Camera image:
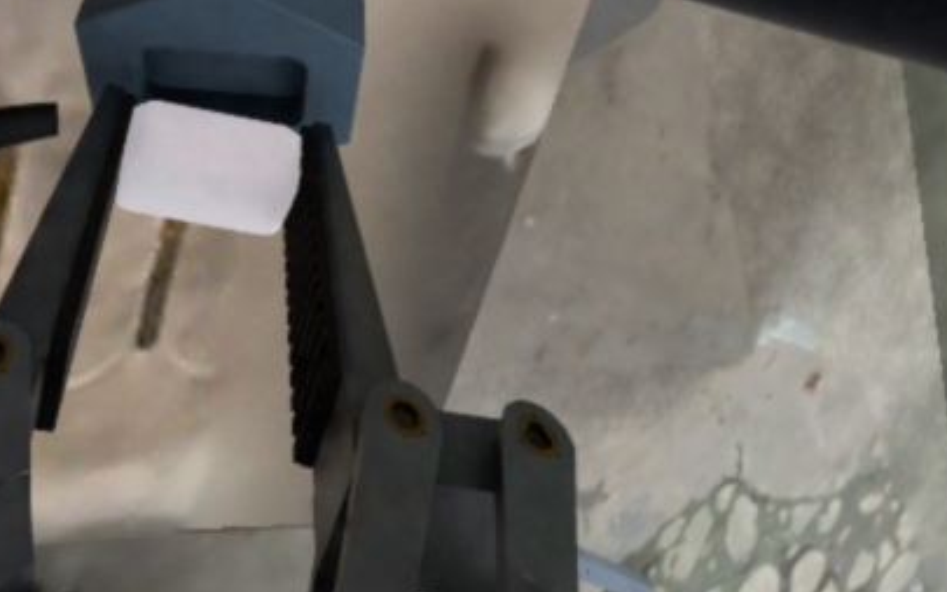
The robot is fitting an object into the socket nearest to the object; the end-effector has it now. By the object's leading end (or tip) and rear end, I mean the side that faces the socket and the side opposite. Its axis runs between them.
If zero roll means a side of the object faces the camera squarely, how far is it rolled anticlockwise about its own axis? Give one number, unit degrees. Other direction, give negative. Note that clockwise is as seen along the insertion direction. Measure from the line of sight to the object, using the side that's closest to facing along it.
-6

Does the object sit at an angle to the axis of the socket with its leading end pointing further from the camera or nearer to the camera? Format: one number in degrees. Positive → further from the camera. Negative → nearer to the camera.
0

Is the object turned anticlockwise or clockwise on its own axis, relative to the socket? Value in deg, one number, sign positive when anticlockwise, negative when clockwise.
-12

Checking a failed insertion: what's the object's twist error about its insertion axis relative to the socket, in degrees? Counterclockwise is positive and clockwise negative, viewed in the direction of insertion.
-12°

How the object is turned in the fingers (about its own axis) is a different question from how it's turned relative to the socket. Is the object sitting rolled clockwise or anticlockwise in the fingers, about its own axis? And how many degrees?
Clockwise, 1°

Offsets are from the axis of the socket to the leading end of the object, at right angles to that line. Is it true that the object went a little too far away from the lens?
Yes

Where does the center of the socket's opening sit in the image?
(219, 88)

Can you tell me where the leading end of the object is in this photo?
(213, 136)

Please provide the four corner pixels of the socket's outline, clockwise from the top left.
(128, 44), (309, 58), (303, 129), (139, 115)

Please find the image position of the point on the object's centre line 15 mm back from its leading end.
(204, 196)

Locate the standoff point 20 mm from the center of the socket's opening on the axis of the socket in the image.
(207, 162)

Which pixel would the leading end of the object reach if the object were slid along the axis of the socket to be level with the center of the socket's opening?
(219, 95)

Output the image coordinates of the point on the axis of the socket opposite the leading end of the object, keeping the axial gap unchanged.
(213, 130)
